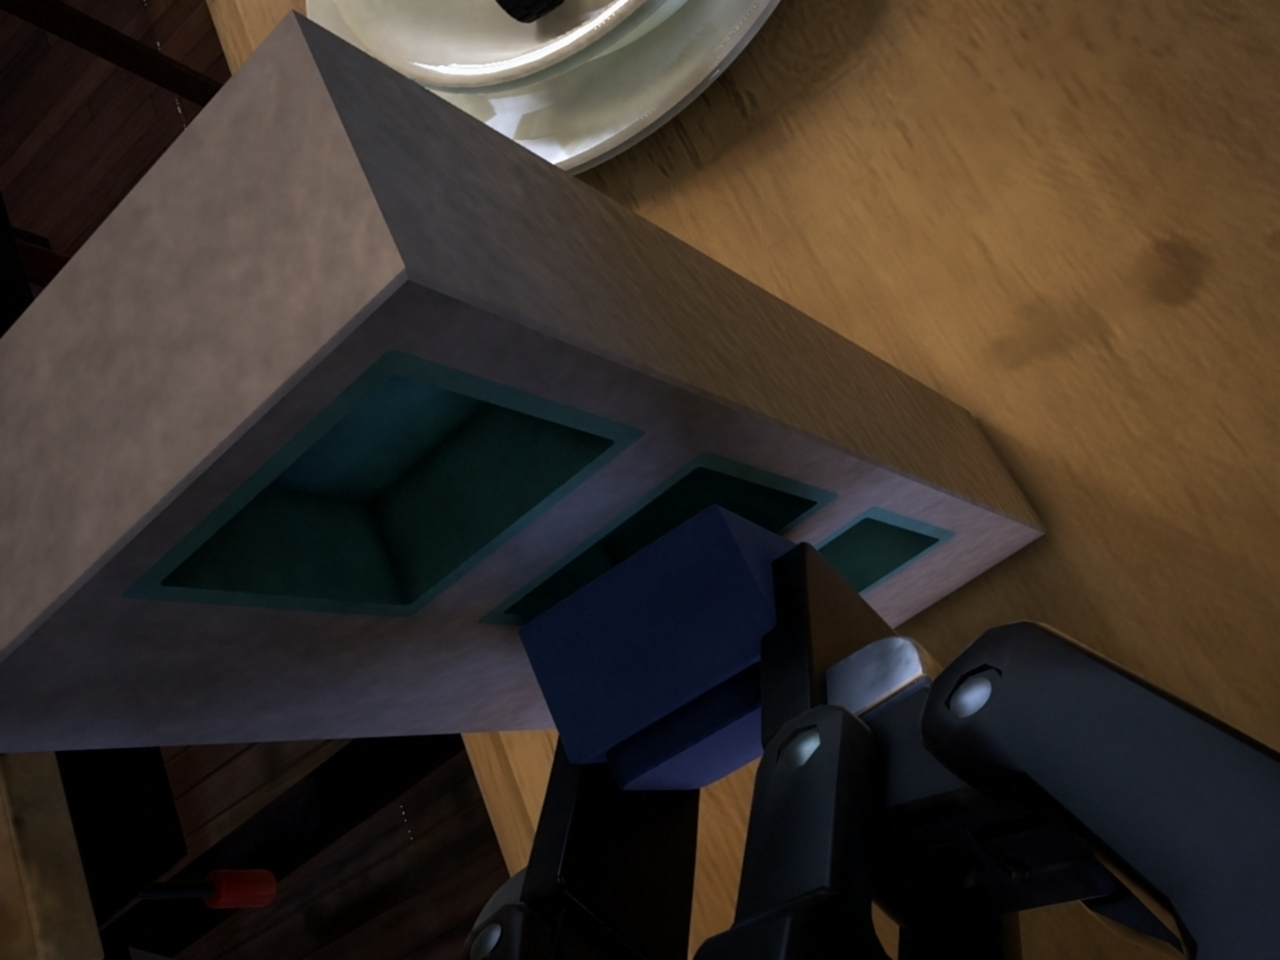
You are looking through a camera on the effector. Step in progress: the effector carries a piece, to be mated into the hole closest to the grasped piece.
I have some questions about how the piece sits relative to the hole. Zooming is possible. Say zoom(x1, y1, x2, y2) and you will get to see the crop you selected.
zoom(300, 340, 910, 950)
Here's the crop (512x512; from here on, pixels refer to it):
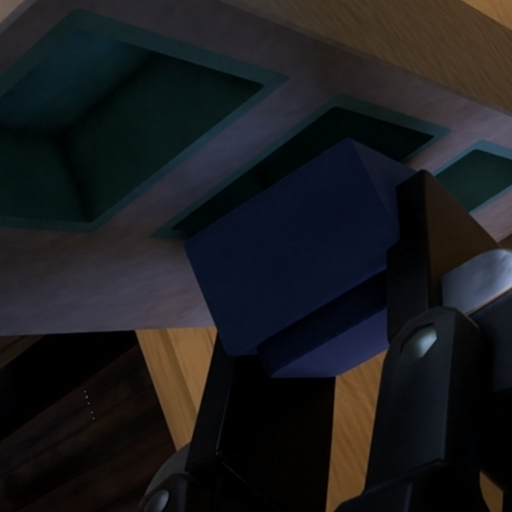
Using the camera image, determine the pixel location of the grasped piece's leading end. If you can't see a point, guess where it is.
[307, 205]
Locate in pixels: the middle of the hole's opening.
[308, 180]
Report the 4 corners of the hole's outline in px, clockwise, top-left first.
[168, 229], [334, 105], [435, 136], [287, 239]
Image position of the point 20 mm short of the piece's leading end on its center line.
[359, 316]
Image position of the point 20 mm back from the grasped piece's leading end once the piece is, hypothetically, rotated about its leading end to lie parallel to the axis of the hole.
[361, 316]
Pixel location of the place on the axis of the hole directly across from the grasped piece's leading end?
[312, 188]
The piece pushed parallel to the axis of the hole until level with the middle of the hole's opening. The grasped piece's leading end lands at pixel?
[303, 198]
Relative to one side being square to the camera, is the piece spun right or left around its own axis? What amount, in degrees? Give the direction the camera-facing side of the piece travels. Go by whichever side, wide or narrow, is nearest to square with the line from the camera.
Left, 20°
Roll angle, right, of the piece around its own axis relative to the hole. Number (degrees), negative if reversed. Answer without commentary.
7
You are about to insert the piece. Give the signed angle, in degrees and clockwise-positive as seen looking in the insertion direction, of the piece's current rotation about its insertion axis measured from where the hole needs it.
+7°
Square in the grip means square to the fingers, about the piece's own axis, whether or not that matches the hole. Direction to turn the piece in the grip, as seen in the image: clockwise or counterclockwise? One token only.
counterclockwise
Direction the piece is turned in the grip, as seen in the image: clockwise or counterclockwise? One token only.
clockwise
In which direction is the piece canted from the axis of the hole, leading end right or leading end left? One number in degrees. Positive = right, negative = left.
1
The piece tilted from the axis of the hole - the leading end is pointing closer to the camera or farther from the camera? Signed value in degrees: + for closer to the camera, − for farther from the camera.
0
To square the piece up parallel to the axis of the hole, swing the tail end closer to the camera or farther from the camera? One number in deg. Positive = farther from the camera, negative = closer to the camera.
0
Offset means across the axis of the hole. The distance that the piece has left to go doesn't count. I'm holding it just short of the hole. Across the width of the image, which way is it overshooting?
To the left.
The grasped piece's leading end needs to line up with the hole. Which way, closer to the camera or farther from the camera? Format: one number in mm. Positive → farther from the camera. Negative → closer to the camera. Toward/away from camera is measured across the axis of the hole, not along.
-6
